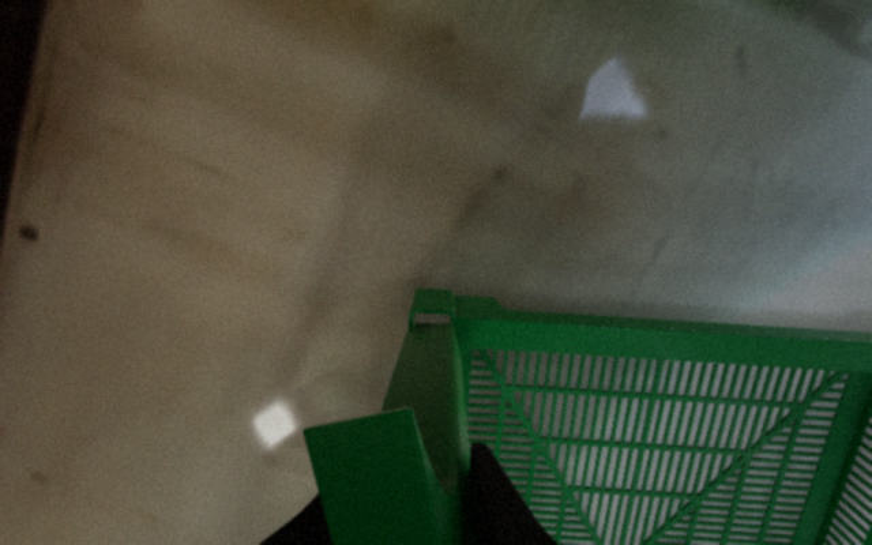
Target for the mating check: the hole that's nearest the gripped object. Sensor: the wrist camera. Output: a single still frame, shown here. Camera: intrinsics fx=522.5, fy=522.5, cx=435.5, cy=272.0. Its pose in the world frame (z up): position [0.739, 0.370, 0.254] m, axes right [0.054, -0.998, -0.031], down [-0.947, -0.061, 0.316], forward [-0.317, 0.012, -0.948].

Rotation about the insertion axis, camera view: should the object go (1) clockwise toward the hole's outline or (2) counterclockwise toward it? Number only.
1
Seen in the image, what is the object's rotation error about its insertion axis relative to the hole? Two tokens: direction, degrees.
anticlockwise 16
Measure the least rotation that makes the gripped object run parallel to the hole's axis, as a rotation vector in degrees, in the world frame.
[0, -11, 0]
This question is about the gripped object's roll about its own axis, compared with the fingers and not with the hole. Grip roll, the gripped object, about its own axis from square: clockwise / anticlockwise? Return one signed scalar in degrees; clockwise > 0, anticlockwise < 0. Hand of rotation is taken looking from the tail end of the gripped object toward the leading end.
-15
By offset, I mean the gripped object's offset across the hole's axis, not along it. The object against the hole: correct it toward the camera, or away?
toward the camera
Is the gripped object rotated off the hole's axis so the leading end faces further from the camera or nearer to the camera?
further
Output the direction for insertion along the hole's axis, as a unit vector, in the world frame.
[0.00, 0.00, -1.00]
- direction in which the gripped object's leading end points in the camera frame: [0.02, -0.13, 0.99]
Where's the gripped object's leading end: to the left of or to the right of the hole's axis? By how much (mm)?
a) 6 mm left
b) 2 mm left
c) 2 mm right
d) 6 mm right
c
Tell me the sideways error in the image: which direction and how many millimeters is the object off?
Right, 2 mm
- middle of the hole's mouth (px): (431, 331)
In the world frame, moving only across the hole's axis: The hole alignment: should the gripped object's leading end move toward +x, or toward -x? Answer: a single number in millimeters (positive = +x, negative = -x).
4
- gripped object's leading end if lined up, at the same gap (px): (430, 333)
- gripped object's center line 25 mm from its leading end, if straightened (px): (433, 373)
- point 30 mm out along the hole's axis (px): (427, 366)
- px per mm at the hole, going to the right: 2.4
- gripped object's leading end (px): (435, 343)
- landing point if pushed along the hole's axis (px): (435, 341)
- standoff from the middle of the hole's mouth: 2 mm
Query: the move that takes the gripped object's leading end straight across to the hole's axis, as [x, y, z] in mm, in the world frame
[4.4, 2.1, 0.0]
